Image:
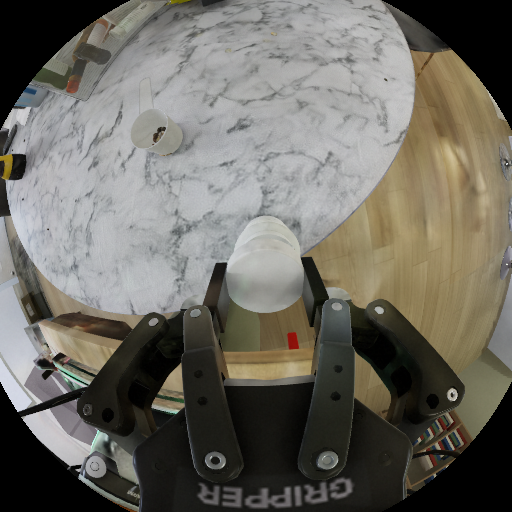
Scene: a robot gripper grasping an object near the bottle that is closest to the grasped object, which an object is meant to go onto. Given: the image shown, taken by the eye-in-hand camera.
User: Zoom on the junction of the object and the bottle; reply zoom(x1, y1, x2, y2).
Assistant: zoom(210, 190, 340, 320)
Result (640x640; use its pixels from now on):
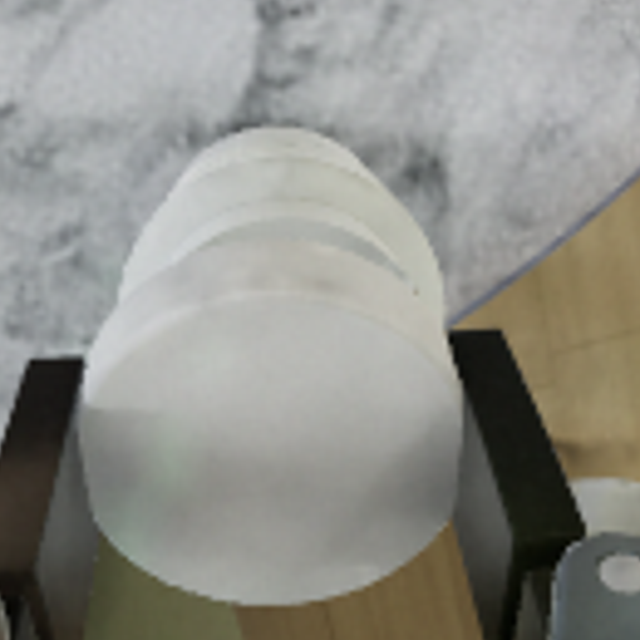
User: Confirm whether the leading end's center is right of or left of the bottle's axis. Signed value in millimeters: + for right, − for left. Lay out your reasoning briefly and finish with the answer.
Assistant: Leading end at [271, 406], bottle at [286, 366]
Gap along the axis ≈ 10.6 mm
Pushed straight on, it lands at [270, 378]
Its miss has a component of 16.9 px left
Scale that way ≈ 7.4 px/mm
Offset = 16.9 / 7.4 = 2.3 mm
So: -2.3
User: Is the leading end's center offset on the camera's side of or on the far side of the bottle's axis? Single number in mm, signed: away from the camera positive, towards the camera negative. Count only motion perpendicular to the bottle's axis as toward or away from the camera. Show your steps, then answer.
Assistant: Leading end at [271, 406], bottle at [286, 366]
Gap along the axis ≈ 10.6 mm
Pushed straight on, it lands at [270, 378]
Its miss has a component of 11.3 px away from the camera
Scale that way ≈ 7.01 px/mm
Offset = 11.3 / 7.01 = 1.6 mm
So: 1.6
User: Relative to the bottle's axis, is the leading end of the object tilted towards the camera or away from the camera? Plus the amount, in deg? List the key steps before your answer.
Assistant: If it were straight, the object would be seen about 21° from end-on
It's seen about 36° from end-on
Its back end leans 36 - 21 = 15° away from the camera, so its leading end points towards the camera
So: 15° towards
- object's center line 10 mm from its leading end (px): [272, 456]
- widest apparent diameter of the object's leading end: 373 px
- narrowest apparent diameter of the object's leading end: 303 px
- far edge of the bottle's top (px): [293, 503]
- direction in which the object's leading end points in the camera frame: [0.02, -0.52, 0.86]
